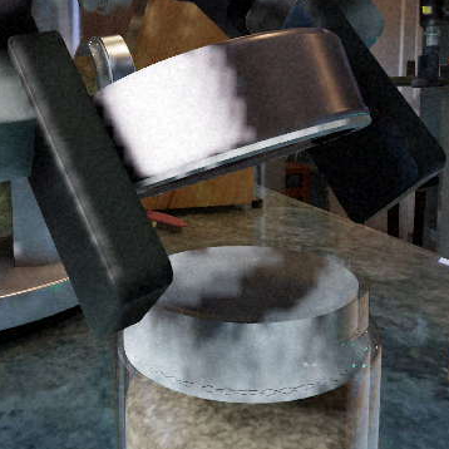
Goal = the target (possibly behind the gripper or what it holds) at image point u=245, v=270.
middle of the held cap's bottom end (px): [233, 168]
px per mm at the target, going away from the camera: 2.0
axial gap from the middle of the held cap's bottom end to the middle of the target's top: 17 mm
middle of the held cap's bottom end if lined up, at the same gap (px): [245, 166]
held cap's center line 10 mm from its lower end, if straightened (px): [233, 104]
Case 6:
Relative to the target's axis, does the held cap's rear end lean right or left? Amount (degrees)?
left, 17°
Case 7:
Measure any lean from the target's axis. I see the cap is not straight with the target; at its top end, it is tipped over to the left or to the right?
It is tipped to the left.
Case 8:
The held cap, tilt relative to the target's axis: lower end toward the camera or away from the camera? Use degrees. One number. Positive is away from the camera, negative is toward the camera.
-10
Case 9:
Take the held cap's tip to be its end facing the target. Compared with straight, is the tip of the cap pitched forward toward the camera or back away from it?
The tip is pitched forward toward the camera.
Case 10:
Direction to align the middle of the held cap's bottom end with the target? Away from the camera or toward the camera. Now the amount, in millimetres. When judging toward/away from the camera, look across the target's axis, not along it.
away, 2 mm
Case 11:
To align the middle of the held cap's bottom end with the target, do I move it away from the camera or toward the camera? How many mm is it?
away, 2 mm
